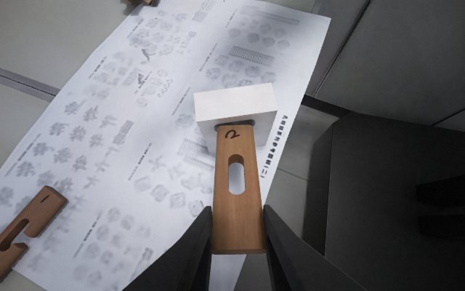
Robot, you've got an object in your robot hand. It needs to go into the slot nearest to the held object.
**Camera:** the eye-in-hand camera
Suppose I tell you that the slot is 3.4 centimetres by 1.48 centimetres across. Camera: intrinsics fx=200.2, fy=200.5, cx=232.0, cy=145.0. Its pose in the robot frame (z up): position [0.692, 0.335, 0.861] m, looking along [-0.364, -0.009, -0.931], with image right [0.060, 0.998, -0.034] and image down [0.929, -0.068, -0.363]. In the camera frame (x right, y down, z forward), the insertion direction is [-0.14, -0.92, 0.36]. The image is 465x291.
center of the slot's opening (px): (234, 125)
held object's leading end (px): (235, 129)
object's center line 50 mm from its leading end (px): (236, 184)
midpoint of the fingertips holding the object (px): (237, 214)
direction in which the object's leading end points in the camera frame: [-0.01, -0.75, 0.67]
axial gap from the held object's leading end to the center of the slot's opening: 4 mm
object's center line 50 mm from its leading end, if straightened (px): (245, 192)
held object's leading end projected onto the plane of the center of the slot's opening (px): (234, 125)
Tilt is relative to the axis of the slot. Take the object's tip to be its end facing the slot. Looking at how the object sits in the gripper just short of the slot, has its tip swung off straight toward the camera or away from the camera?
Its tip has swung 21° away from the camera.
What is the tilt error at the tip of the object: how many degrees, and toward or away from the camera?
21° away from the camera
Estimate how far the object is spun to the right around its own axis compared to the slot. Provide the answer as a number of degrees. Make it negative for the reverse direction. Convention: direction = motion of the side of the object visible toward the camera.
1
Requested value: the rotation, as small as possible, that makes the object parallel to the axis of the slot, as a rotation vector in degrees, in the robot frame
[-2, 20, 6]
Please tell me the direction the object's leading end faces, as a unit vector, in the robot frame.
[-0.94, 0.03, -0.35]
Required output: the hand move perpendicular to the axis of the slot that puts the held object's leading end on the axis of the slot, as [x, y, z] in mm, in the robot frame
[0.0, 0.1, -0.4]
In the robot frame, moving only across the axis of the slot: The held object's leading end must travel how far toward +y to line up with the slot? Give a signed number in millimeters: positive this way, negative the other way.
0
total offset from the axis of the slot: 0 mm
